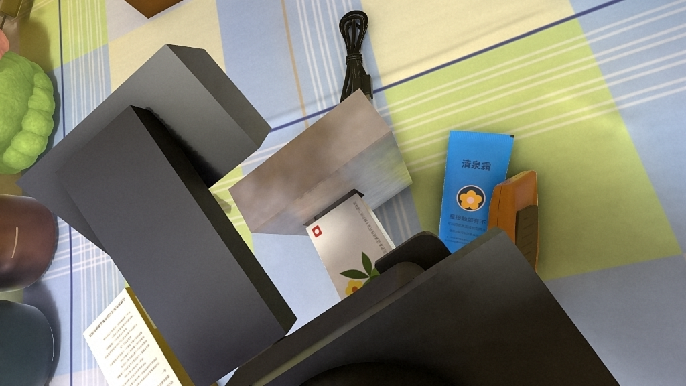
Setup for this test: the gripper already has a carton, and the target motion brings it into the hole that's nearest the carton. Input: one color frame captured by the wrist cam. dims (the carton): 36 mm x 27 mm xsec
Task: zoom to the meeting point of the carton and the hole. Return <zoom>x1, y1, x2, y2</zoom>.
<zoom>270, 160, 400, 290</zoom>
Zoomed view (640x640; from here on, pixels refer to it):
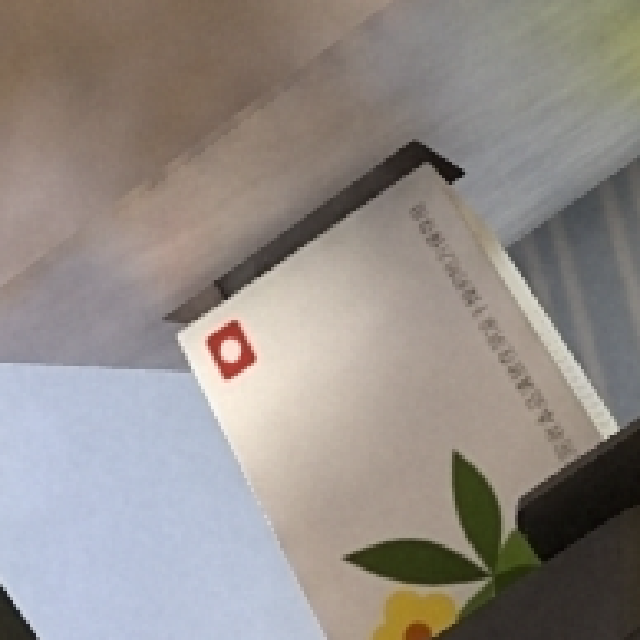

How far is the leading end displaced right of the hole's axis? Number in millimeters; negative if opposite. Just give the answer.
-0.4

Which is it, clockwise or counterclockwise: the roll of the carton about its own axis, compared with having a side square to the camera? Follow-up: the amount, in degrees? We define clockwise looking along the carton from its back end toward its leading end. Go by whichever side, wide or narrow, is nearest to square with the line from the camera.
Counterclockwise, 10°

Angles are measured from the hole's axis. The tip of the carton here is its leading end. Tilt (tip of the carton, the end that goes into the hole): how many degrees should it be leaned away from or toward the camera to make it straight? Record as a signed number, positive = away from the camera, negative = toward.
-13°

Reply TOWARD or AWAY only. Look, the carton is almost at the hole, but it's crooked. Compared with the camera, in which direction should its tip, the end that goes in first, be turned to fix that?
TOWARD

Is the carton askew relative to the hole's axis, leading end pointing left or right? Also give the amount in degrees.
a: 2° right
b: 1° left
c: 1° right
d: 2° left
a
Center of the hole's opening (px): (321, 242)
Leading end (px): (341, 280)
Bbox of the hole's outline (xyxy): [159, 138, 467, 330]
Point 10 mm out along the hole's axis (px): (364, 309)
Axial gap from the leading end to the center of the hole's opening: 5.4 mm
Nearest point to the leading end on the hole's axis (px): (344, 278)
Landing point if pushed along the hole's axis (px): (318, 244)
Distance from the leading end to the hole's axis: 0.5 mm
